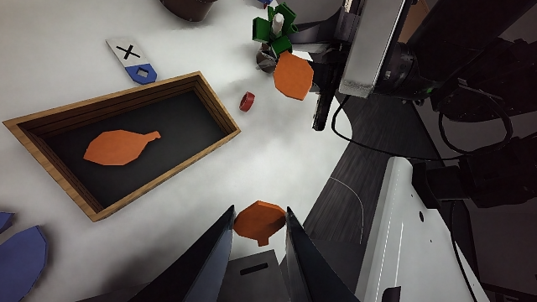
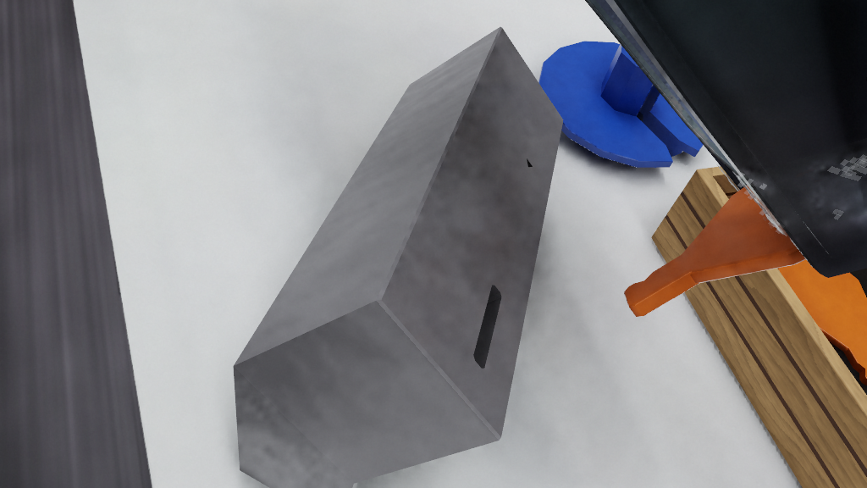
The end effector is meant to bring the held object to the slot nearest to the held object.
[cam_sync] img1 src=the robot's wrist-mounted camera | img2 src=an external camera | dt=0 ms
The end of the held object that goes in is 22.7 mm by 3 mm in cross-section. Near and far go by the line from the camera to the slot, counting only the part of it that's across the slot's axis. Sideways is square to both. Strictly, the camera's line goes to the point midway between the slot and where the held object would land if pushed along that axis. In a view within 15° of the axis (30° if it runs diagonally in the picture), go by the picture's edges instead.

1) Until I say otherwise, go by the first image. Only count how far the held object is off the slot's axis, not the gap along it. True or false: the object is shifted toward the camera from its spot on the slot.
False

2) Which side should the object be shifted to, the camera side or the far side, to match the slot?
The camera side, 6.2 mm.

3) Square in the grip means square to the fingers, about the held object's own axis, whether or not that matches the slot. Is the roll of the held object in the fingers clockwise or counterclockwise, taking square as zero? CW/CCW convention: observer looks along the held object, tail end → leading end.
counterclockwise

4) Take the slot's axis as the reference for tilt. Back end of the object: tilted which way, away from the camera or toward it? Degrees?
Toward the camera, 12°

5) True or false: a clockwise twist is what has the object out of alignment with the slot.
True

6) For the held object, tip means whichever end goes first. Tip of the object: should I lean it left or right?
Left.

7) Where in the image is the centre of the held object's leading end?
(263,243)

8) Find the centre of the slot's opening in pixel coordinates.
(254,268)

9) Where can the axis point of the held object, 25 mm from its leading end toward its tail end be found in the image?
(261,229)

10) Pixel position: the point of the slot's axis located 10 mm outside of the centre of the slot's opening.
(256,263)

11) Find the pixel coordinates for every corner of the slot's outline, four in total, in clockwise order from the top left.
(239,270), (267,262), (268,267), (240,275)

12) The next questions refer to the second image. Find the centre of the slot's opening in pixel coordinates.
(488,324)

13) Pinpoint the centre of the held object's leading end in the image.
(629,304)

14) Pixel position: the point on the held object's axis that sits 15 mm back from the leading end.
(702,261)

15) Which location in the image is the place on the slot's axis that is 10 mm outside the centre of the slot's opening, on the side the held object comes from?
(529,308)

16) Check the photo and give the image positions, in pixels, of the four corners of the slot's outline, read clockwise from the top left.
(492,282), (502,294), (483,371), (472,357)

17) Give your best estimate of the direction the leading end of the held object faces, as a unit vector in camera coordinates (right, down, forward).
[-0.79, 0.54, 0.29]

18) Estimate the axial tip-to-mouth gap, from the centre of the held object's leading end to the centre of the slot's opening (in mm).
29.1

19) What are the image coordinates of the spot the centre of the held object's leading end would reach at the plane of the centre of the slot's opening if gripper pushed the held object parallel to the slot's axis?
(499,352)

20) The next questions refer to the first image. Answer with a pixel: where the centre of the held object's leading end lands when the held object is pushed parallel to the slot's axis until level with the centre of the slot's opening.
(256,260)

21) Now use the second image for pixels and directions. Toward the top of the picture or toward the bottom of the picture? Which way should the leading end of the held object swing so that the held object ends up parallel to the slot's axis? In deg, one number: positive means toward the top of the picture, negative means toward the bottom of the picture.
10
